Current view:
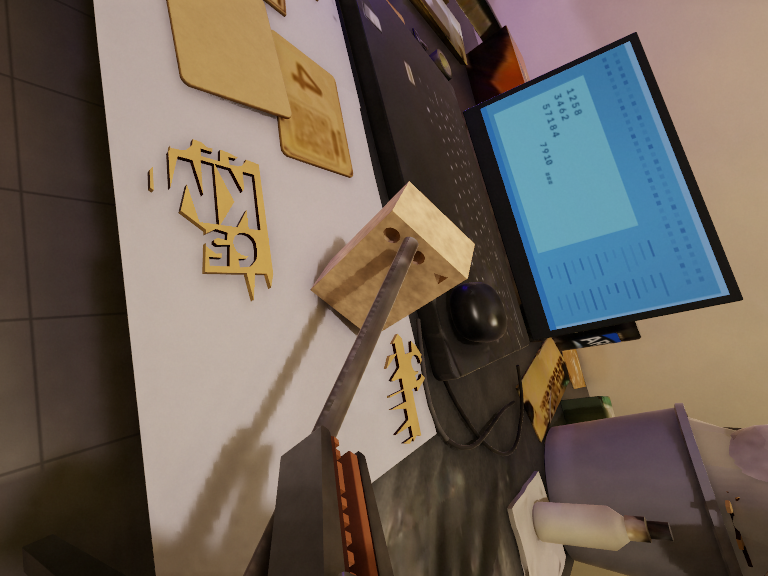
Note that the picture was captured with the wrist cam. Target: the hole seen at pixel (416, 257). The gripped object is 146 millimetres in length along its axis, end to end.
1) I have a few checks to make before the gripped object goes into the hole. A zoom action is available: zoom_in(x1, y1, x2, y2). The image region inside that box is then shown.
zoom_in(370, 200, 470, 300)
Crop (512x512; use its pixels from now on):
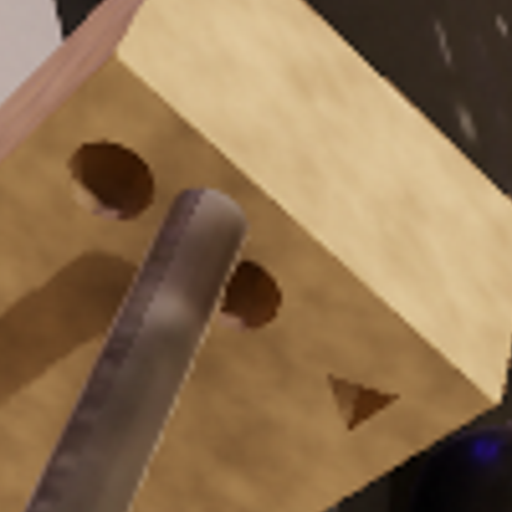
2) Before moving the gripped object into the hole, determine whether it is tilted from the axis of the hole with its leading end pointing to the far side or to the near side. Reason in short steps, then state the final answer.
Leading end at (208, 220)
30 mm back along its center line: (102, 453)
If it were straight, that would be at (119, 423)
The difference has a component of 36.6 px to the far side
At about 8.67 px/mm, that's 36.6 / 8.67 = 4.2 mm
Its tail end leans asin(4.2 / 30) = 8° that way, so its leading end points to the near side
Final answer: Near side
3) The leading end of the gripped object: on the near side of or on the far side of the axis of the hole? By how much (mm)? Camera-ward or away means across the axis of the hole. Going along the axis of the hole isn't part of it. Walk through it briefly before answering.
Leading end at (208, 220), hole at (236, 294)
Gap along the axis ≈ 4.2 mm
Pushed straight in, it lands at (219, 195)
Its miss has a component of 84.1 px to the near side
Scale that way ≈ 8.28 px/mm
Offset = 84.1 / 8.28 = 10.2 mm
Final answer: 10.2 mm to the near side
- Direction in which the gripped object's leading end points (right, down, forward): [0.34, -0.73, 0.60]
